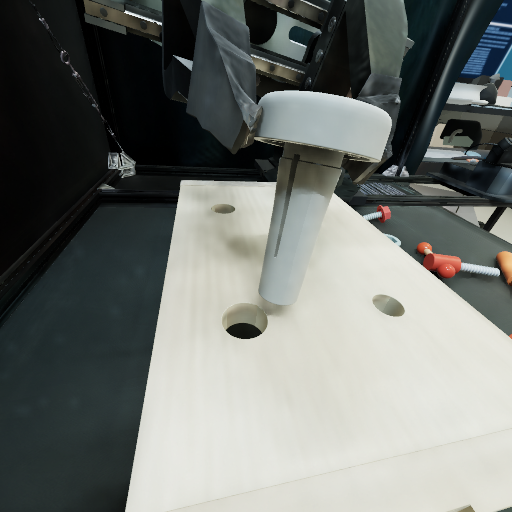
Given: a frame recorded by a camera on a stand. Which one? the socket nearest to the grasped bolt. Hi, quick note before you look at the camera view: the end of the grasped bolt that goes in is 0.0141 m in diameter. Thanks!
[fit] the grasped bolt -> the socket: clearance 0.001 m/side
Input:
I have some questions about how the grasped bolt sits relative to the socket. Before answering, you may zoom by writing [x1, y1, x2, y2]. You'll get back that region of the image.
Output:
[130, 100, 400, 370]
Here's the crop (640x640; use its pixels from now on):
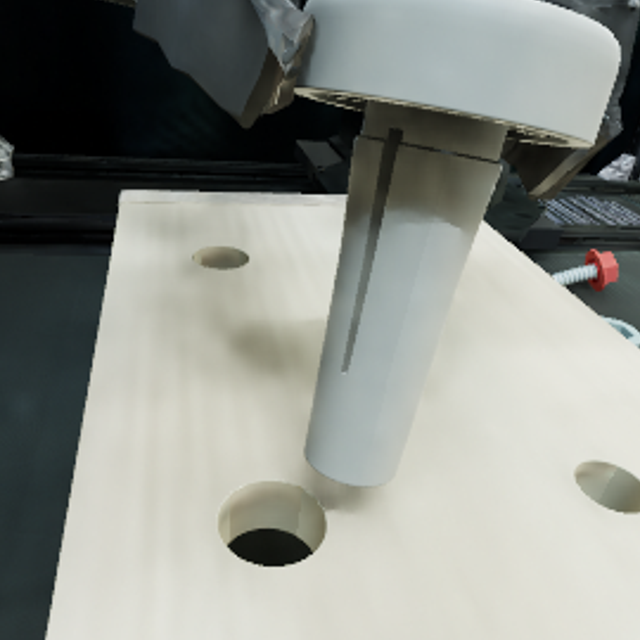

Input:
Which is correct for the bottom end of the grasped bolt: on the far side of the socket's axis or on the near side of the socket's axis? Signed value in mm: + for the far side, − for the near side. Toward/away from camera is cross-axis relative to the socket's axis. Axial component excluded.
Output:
+4.2

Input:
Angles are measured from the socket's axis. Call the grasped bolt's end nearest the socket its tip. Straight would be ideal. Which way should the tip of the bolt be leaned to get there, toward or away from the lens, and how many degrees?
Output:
Away from the lens, 12.3°

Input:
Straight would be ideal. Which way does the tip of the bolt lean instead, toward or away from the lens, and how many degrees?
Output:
Toward the lens, 12.3°

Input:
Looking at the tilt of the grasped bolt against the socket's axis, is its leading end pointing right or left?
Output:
Left
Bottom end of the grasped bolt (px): (350, 460)
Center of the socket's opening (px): (272, 520)
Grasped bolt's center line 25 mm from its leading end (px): (391, 295)
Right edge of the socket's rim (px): (326, 528)
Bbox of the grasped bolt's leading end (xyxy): [303, 436, 396, 488]
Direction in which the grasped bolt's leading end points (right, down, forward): [-0.18, 0.91, 0.38]
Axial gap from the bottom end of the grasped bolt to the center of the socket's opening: 10.2 mm
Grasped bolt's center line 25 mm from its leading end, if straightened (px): (378, 308)
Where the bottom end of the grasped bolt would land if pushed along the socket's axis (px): (341, 509)
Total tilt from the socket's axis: 13.0 deg
